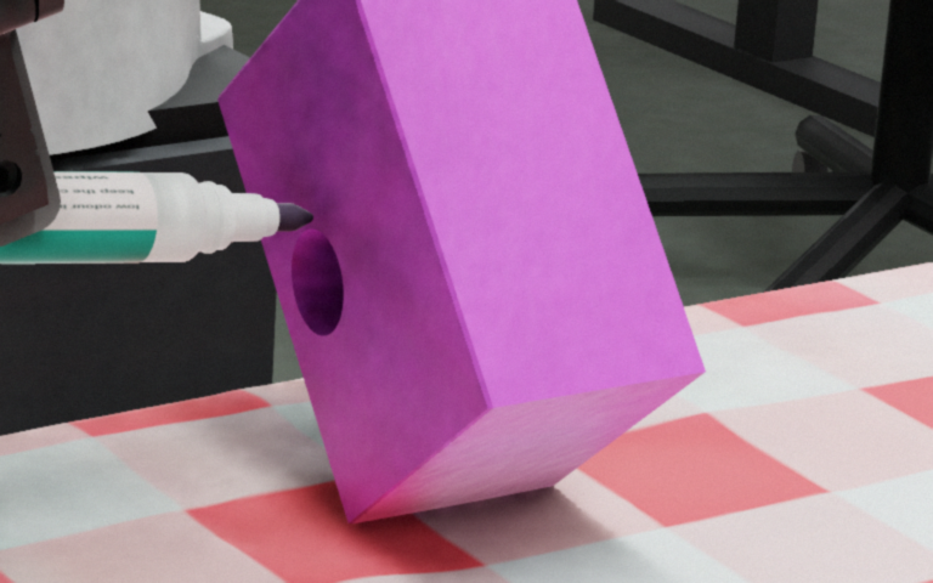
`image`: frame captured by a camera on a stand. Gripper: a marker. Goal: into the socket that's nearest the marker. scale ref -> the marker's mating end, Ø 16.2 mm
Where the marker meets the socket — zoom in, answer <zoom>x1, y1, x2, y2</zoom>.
<zoom>80, 40, 450, 410</zoom>
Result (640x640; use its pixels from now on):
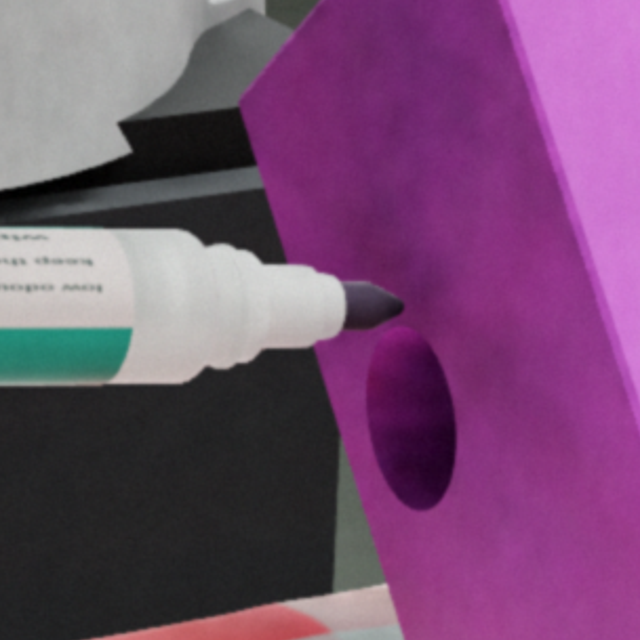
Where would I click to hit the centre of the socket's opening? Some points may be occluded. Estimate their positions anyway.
(410, 418)
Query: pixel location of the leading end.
(401, 306)
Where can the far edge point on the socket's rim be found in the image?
(367, 423)
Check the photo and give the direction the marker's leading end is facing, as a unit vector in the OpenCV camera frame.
[0.84, -0.01, 0.53]
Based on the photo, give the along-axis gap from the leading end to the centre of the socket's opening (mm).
2
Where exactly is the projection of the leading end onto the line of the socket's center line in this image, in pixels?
(398, 420)
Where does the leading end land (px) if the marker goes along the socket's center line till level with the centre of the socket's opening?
(414, 304)
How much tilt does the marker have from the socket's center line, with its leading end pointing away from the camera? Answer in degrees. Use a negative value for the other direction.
+2
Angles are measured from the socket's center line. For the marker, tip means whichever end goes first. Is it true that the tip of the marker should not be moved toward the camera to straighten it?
No
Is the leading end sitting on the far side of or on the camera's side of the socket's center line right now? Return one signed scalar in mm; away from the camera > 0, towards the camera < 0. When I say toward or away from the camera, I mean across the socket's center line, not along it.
-4
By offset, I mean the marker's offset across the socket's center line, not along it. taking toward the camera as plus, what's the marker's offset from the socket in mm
+4 mm
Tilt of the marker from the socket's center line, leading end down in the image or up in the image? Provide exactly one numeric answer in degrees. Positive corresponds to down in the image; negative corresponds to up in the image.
+6
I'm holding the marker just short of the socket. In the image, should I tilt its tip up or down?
Up
